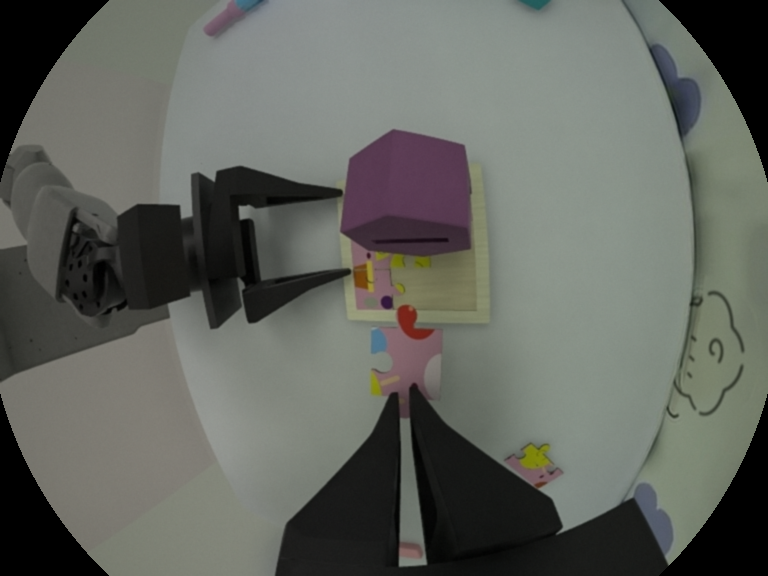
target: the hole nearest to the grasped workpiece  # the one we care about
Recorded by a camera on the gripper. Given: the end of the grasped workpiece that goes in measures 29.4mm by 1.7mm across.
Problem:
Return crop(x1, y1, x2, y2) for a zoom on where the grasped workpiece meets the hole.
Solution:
crop(280, 210, 540, 470)
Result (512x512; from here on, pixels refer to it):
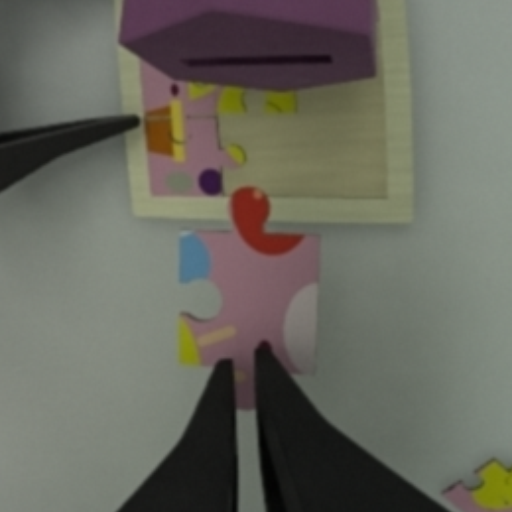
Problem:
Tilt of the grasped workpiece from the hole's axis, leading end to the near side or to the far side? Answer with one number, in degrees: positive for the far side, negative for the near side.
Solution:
-3
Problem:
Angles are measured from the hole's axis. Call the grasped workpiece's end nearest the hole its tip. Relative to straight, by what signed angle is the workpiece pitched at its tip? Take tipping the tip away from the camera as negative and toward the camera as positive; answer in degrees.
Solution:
+3°
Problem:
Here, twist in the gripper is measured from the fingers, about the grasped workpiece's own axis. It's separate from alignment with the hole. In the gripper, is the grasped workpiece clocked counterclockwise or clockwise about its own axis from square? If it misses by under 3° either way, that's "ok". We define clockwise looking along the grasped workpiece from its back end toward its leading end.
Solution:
counterclockwise
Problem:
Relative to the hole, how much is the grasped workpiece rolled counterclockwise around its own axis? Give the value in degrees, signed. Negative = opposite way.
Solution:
-5
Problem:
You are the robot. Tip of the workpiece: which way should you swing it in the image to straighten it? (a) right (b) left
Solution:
a
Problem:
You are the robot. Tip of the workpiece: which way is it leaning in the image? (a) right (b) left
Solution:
b
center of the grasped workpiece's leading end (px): x=248, y=186
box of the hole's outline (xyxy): [178, 54, 333, 66]
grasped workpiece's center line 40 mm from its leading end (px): x=247, y=372
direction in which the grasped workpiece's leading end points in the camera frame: [0.00, -1.00, 0.07]
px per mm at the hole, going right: 4.5
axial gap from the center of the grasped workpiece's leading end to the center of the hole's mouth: 0.0278 m
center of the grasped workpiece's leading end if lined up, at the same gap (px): x=248, y=187
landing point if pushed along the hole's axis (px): x=255, y=56
